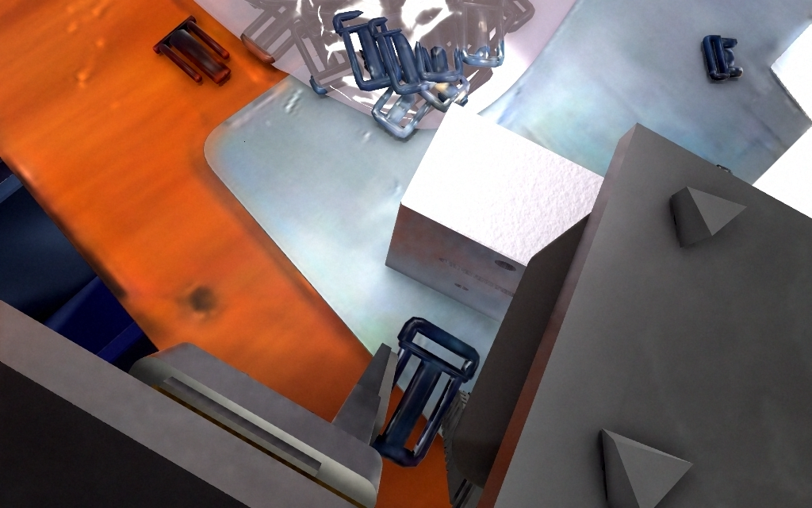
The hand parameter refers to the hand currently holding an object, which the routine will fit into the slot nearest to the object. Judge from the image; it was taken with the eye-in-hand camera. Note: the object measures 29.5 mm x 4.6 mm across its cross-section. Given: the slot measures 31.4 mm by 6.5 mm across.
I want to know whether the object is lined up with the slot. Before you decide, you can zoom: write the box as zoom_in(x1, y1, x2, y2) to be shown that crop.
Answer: zoom_in(300, 188, 620, 508)
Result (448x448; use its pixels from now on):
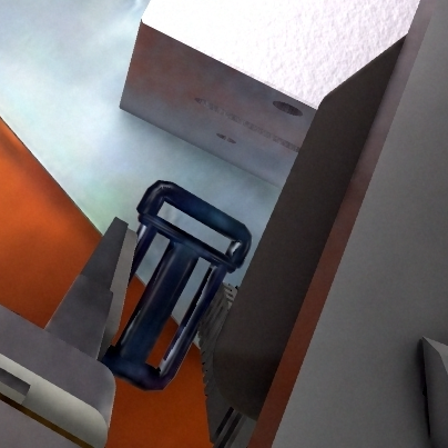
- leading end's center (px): [208, 203]
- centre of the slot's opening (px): [251, 126]
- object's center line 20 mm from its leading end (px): [168, 279]
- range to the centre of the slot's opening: 15.1 cm
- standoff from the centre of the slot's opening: 22.0 mm
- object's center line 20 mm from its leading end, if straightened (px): [172, 282]
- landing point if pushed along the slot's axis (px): [245, 121]

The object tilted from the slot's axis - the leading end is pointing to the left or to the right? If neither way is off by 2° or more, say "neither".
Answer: right

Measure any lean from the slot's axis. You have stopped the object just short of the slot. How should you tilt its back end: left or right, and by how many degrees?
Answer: Right, 3°

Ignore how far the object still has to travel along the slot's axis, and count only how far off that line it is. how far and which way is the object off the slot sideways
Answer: 1.8 mm left

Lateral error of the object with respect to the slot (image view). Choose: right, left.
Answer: Left

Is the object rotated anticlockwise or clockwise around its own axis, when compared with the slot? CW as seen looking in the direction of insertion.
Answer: clockwise

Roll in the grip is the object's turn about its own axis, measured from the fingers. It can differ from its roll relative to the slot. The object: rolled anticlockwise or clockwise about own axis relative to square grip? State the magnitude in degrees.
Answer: 12° clockwise
